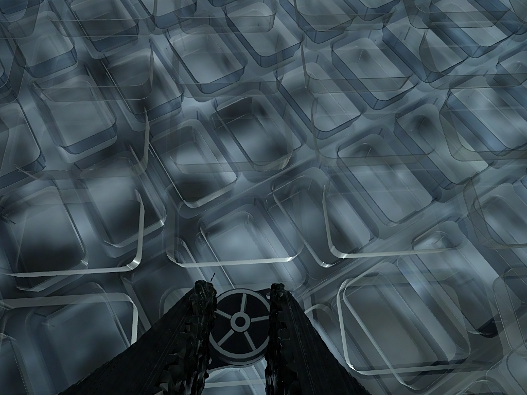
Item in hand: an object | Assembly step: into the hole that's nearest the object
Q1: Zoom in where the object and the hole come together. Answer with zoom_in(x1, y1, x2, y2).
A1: zoom_in(140, 115, 420, 395)
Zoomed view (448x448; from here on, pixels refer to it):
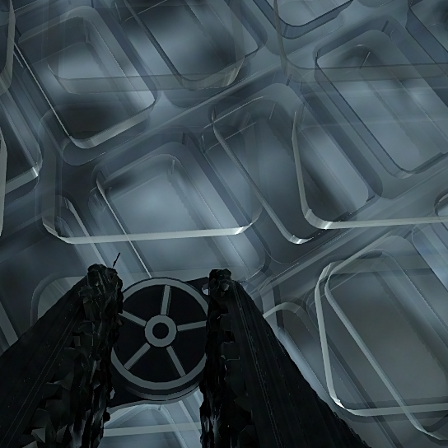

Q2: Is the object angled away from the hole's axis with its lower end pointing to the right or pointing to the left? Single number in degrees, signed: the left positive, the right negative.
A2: 1

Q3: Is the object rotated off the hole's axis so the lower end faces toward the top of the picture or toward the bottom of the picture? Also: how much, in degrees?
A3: Down, 11°

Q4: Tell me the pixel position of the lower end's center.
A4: (160, 343)

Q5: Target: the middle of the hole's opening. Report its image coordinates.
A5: (158, 347)

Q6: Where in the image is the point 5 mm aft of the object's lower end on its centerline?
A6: (160, 333)

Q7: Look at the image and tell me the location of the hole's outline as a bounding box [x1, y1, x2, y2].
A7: [29, 261, 291, 444]

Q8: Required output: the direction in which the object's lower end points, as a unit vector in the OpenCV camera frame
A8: [-0.05, 0.58, 0.81]

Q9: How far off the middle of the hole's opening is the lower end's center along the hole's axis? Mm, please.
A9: Can't tell exactly when looking along the axis: about 0 to 7 mm. A side view would settle it.

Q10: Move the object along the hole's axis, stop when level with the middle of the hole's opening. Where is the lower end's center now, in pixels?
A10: (160, 344)
